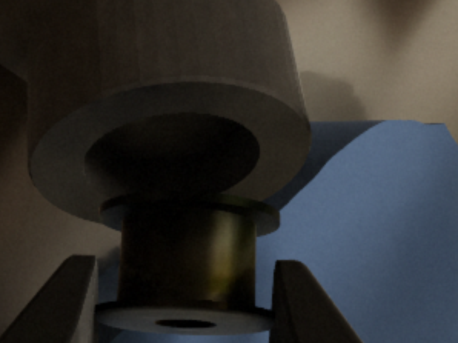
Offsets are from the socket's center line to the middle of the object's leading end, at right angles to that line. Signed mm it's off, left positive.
-1 mm

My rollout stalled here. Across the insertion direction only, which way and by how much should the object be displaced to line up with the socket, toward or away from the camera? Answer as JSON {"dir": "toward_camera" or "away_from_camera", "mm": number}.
{"dir": "away_from_camera", "mm": 8}

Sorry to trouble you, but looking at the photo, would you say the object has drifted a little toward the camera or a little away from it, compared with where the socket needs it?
toward

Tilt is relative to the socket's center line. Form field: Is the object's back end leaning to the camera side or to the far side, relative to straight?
The back end leans 14.0° to the far side.

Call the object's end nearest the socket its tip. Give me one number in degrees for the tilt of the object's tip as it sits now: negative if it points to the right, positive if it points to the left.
-8.9°
